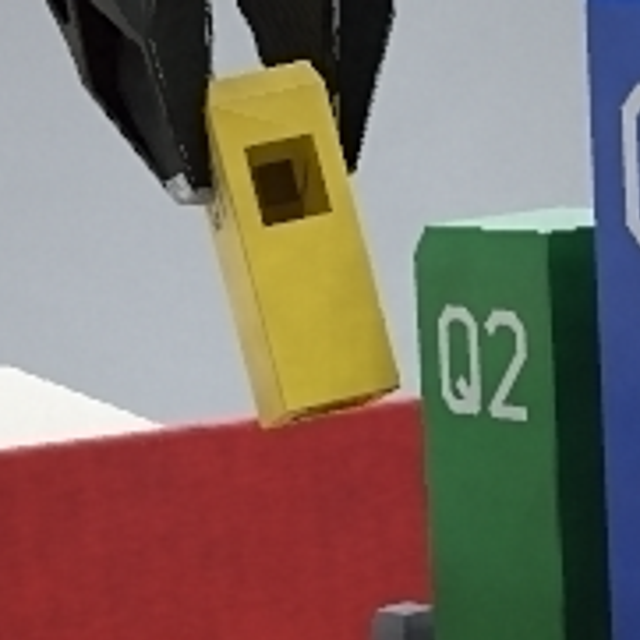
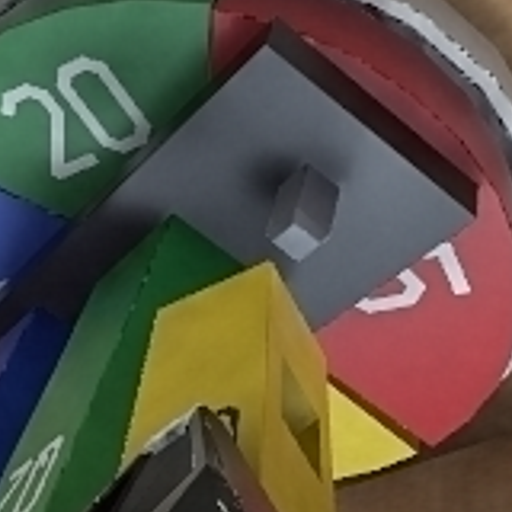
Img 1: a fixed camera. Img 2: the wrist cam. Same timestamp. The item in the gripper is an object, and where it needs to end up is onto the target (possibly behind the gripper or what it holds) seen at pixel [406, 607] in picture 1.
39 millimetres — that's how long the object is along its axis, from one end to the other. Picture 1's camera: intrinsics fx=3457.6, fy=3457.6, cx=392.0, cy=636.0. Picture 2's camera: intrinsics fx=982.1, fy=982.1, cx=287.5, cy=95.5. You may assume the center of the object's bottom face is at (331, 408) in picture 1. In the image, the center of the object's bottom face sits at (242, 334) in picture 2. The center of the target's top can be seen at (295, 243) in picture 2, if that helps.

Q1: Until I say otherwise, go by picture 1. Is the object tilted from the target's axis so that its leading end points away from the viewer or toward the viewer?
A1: toward
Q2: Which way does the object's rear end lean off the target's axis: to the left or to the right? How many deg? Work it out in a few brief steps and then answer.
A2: Leading end at (331, 408)
30 mm back along its center line: (266, 155)
If it were straight, that would be at (315, 145)
The difference has a component of 50.5 px to the left
At about 8.78 px/mm, that's 50.5 / 8.78 = 5.8 mm
Its rear end leans asin(5.8 / 30) = 11° that way, so its leading end points to the right
Final answer: left, 11°
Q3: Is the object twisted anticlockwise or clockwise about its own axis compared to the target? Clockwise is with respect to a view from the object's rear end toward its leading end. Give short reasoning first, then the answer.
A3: Across its leading end, its midline runs from (273, 422) to (388, 395)
Matched to the target, that would run from (282, 418) to (379, 399)
So it's rolled about 22° clockwise
Final answer: clockwise
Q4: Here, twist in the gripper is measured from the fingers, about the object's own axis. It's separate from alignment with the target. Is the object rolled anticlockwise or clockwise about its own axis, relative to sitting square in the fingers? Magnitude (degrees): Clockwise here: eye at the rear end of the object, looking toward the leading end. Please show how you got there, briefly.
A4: Across its leading end, its midline runs from (273, 422) to (388, 395)
Square in the fingers, that would run from (277, 420) to (383, 397)
So it's rolled about 13° clockwise
Final answer: clockwise, 13°
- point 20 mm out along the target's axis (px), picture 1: (396, 437)
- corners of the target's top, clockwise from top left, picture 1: (371, 608), (410, 600), (441, 606), (402, 615)
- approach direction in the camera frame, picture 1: [0.06, 0.98, 0.21]
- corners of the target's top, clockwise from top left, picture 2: (265, 241), (293, 219), (325, 244), (298, 266)
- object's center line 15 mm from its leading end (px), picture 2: (235, 421)
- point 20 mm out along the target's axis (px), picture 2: (266, 355)
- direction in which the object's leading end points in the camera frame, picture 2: [0.00, -0.33, 0.94]
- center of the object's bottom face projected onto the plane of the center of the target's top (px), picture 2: (281, 200)
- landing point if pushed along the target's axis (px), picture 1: (343, 611)
